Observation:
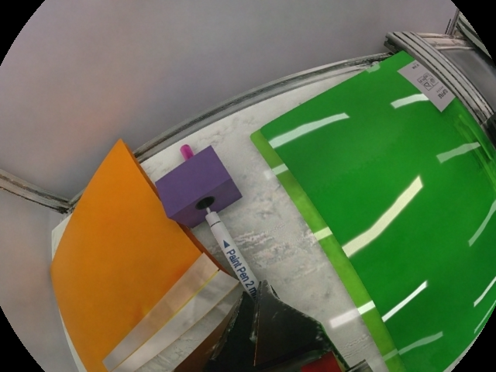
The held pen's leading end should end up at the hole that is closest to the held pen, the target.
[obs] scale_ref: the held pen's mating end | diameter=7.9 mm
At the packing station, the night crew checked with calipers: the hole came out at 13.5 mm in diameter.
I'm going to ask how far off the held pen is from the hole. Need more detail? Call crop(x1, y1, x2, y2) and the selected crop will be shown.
crop(160, 170, 260, 270)
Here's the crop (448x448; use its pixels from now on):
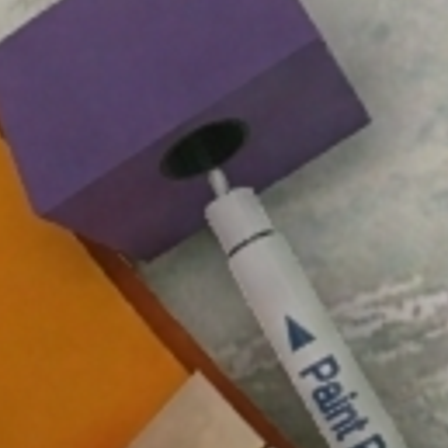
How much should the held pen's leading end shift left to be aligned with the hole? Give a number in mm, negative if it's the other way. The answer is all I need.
-0.5
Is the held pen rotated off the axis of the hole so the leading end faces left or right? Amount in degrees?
0°
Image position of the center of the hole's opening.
(205, 150)
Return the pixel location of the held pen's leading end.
(212, 170)
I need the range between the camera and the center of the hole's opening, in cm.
13.3 cm
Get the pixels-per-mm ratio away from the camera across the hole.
2.8
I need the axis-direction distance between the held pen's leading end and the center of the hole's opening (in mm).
3.6
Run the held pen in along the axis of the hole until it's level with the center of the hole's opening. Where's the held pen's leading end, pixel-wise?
(202, 151)
